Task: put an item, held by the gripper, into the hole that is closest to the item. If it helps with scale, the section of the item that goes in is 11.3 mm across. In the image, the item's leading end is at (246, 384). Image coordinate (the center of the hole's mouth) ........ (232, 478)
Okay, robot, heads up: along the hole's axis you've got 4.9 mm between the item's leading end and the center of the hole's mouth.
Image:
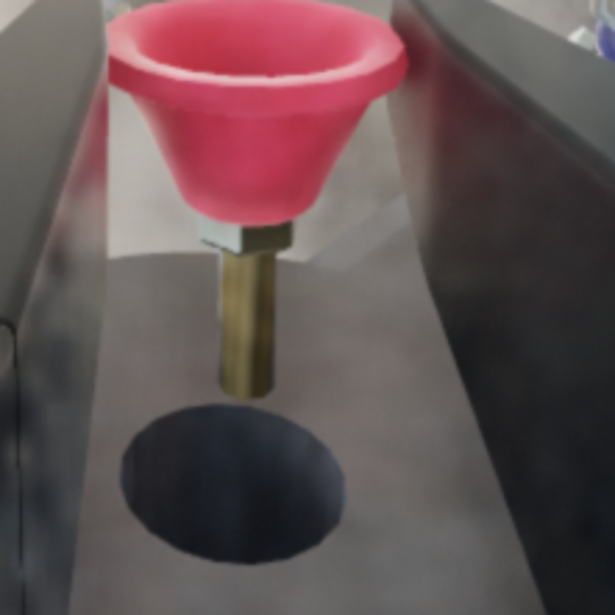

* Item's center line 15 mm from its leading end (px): (248, 204)
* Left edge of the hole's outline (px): (119, 465)
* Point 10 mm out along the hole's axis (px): (239, 367)
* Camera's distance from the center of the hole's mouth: 11.9 cm
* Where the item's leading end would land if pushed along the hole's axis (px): (243, 437)
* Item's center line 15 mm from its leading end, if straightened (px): (256, 216)
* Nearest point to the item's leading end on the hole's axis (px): (235, 424)
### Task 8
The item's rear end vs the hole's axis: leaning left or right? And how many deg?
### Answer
3° left
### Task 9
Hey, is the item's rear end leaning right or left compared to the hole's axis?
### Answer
Left
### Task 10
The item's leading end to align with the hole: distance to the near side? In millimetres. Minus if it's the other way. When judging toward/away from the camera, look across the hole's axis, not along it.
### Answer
4.8
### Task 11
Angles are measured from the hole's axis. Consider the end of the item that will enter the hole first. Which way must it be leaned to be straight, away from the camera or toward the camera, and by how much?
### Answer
Away from the camera, 7°
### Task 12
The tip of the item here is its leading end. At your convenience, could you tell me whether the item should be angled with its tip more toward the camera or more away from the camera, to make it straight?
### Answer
Away
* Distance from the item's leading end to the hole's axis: 4.8 mm
